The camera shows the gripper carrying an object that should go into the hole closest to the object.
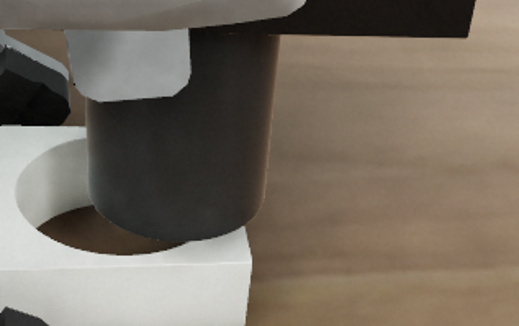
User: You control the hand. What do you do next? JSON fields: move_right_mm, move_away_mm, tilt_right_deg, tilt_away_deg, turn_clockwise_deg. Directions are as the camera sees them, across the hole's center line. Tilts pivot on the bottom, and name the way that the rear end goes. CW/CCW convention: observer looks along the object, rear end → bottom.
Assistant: {"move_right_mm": -11.2, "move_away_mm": -0.3, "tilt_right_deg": 1, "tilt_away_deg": 1, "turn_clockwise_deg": 0}

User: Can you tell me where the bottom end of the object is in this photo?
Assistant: (178, 188)

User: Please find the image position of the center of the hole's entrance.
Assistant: (122, 191)

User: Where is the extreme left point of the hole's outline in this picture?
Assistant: (15, 185)

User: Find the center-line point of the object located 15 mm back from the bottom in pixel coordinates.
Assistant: (180, 130)

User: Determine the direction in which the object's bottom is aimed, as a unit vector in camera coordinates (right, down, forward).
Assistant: [-0.22, 0.76, 0.61]

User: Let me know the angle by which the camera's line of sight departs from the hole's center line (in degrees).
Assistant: 53

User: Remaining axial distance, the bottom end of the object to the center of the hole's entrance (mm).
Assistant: 1.4 mm

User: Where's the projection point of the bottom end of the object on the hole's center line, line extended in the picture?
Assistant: (122, 186)

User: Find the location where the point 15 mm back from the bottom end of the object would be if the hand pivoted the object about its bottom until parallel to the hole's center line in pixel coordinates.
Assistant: (182, 130)

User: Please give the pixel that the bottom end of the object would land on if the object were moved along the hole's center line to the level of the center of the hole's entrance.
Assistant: (177, 193)
